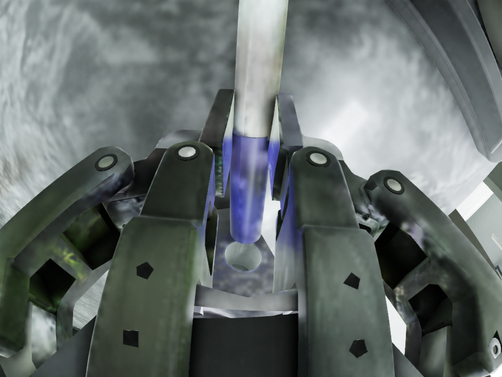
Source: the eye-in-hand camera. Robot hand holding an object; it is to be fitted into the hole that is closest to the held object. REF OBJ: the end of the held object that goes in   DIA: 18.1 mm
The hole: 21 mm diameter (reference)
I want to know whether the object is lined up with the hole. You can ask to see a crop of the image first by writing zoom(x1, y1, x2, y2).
zoom(180, 120, 350, 290)
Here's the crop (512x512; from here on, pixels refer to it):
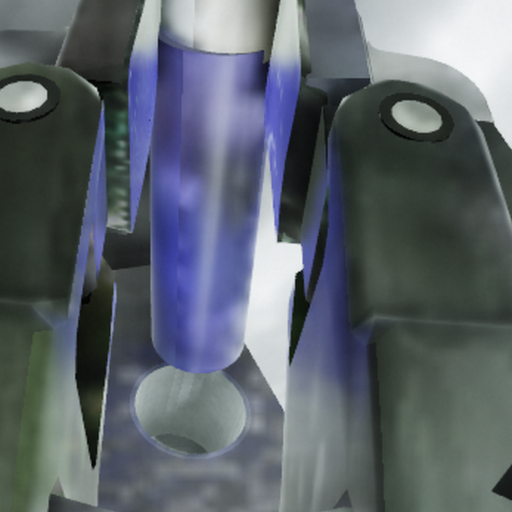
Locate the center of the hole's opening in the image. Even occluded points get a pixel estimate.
(191, 407)
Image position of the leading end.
(198, 338)
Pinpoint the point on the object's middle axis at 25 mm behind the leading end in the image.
(200, 239)
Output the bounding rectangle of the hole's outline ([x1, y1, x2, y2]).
[135, 364, 245, 454]
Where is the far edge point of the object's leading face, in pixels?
(207, 304)
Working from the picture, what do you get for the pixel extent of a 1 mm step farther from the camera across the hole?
4.2
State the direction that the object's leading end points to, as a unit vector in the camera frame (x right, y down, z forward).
[-0.03, 0.78, 0.62]
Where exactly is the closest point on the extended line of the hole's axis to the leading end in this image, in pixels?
(197, 383)
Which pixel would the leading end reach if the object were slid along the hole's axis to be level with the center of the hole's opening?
(191, 362)
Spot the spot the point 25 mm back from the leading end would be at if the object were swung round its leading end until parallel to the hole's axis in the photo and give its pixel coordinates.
(224, 239)
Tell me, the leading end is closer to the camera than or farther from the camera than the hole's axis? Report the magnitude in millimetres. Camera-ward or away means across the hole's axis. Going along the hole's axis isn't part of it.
11 mm farther
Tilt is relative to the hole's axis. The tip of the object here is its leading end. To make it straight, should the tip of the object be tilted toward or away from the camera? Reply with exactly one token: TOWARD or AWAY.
TOWARD
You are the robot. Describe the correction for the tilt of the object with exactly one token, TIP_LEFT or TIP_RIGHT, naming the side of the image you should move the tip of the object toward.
TIP_LEFT
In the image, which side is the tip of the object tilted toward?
Right
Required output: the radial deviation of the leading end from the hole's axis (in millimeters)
11
